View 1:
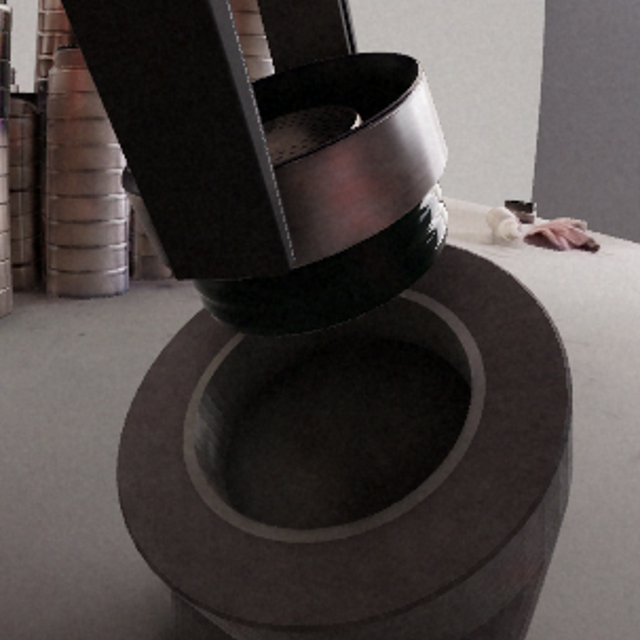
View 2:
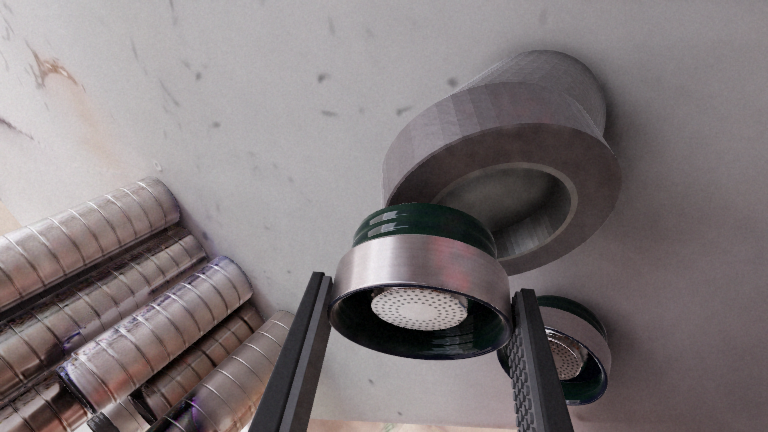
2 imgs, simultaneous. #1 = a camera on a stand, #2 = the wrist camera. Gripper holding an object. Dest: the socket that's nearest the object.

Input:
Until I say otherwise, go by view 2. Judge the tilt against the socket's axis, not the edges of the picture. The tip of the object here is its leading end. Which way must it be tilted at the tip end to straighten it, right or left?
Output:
left

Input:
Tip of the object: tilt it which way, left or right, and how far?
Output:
10.0° to the left

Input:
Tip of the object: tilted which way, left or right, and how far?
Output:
10.0° to the right

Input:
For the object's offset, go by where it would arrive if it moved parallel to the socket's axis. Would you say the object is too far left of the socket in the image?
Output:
Yes

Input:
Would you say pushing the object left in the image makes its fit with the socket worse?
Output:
Yes

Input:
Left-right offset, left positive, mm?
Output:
33.7 mm
